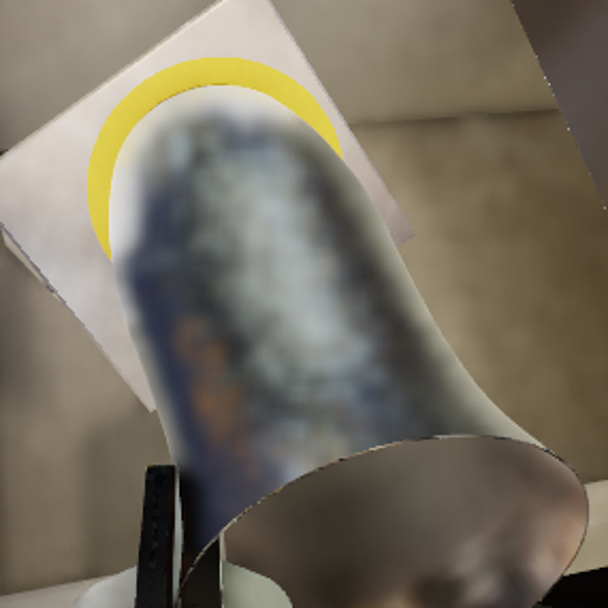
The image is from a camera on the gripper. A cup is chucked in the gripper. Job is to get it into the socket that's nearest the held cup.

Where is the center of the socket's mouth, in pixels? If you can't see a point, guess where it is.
(217, 189)
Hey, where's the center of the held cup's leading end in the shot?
(213, 180)
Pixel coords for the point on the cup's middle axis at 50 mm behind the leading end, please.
(244, 254)
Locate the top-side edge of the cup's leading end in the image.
(221, 84)
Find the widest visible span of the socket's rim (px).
209 px
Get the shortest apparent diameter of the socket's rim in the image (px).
200 px
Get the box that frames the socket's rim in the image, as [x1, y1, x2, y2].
[113, 84, 319, 287]
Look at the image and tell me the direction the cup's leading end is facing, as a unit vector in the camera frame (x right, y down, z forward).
[-0.15, -0.51, 0.85]
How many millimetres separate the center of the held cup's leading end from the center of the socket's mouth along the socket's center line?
Unclear from nearly end-on: probably 3 to 32 mm. A look from the side would help.
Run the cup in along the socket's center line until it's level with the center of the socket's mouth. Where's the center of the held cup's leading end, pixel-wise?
(208, 173)
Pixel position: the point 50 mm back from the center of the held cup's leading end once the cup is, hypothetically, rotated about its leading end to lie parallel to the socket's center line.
(234, 212)
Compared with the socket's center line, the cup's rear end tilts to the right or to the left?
right
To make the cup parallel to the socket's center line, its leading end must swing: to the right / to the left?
right
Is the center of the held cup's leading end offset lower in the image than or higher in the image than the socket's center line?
higher
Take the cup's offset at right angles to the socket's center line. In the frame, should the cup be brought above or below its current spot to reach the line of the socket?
Below
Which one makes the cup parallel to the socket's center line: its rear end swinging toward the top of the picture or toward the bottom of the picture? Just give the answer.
up
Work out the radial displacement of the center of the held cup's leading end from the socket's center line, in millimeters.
7.6 mm
